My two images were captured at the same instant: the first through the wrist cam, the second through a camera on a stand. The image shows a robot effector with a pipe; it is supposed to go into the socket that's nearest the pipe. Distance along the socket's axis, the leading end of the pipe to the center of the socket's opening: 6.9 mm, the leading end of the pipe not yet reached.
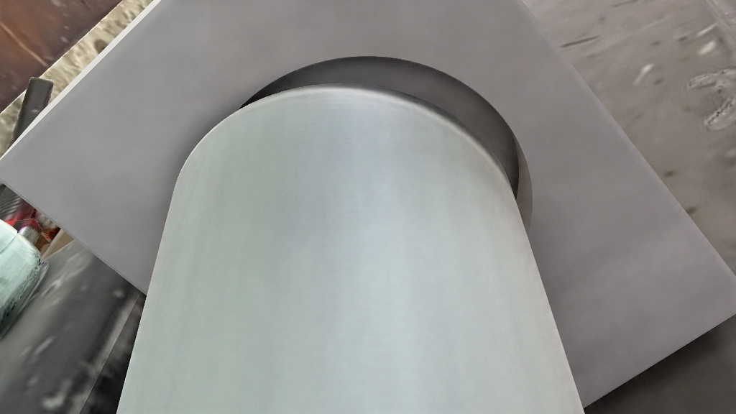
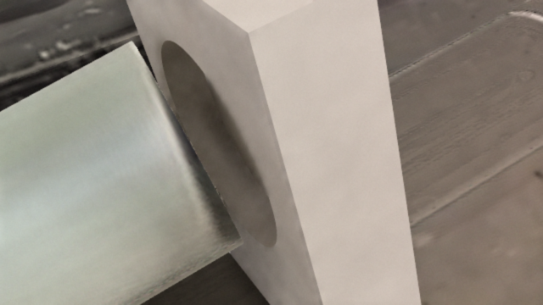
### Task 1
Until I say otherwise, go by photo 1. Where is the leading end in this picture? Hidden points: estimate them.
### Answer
[344, 232]

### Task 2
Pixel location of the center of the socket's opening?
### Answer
[367, 217]

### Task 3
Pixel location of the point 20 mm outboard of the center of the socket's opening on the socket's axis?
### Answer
[371, 265]

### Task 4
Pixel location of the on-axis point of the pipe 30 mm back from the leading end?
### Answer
[347, 334]

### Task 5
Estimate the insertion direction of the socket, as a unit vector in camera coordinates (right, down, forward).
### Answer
[-0.04, -0.48, 0.88]

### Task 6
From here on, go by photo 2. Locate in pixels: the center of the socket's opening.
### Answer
[216, 146]

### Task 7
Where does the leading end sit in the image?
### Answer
[189, 142]

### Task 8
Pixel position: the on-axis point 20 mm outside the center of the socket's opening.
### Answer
[161, 174]

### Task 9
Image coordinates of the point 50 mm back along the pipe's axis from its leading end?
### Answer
[51, 219]

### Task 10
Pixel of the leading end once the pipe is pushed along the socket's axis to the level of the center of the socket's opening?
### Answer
[208, 132]

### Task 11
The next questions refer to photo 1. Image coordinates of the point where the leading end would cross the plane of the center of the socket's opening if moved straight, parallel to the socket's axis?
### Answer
[344, 217]

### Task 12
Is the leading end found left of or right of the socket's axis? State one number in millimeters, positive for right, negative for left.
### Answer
-5

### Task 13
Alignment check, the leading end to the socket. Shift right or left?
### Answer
Right

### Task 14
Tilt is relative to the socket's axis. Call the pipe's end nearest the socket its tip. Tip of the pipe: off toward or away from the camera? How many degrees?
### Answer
Toward, 8.7°

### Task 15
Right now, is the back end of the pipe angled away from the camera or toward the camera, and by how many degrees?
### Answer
Away from the camera, 8.7 degrees
